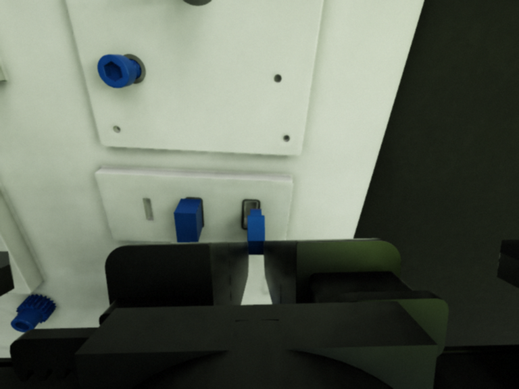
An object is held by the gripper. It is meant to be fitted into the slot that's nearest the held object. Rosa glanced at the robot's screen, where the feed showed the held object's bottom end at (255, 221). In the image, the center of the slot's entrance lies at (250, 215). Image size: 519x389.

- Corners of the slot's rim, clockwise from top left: (245, 201), (257, 202), (255, 227), (244, 227)
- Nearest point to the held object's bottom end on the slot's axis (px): (250, 219)
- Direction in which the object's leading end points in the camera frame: [-0.03, -0.47, 0.88]
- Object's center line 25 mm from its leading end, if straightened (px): (255, 247)
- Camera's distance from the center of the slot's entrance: 16.3 cm
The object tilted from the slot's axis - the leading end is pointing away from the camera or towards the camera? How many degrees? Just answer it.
Away, 1°
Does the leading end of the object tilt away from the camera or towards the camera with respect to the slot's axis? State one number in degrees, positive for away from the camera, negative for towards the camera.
1
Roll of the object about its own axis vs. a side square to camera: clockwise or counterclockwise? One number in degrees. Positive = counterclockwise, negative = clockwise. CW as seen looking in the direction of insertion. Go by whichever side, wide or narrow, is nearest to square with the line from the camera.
-2
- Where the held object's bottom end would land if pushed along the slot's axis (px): (255, 217)
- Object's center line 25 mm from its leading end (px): (256, 247)
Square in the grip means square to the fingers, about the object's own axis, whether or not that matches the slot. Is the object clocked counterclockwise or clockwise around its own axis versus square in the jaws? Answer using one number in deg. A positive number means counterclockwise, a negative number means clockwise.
-3
